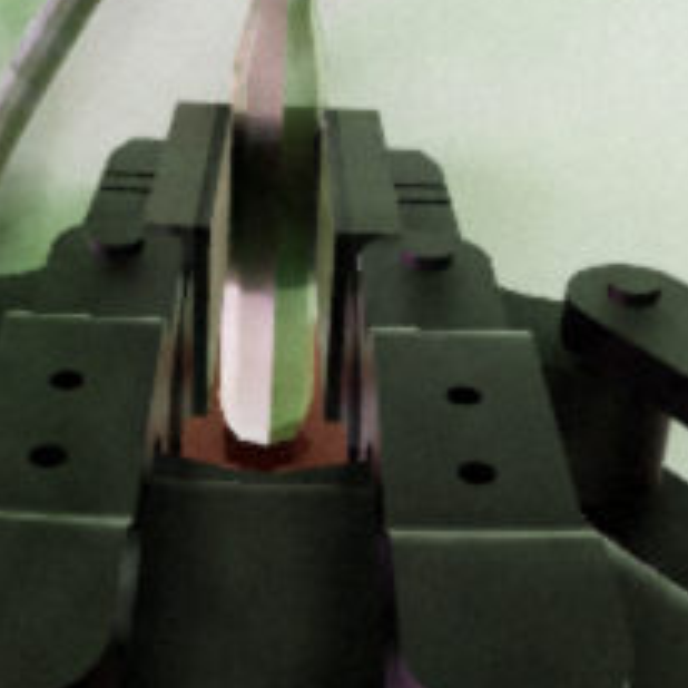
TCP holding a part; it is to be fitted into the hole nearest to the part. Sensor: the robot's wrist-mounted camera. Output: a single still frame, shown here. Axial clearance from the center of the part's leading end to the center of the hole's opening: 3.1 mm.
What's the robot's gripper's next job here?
It's lined up and straight, so push it straight in.

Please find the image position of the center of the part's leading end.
(264, 423)

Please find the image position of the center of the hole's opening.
(261, 444)

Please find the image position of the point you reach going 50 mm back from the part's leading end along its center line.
(277, 56)

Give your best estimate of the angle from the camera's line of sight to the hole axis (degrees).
60.0°

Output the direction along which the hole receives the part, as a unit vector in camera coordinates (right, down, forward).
[-0.03, 0.98, 0.21]

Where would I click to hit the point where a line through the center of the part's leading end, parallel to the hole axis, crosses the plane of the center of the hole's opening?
(264, 443)

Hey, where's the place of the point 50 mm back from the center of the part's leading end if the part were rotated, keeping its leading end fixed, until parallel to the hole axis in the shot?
(273, 52)
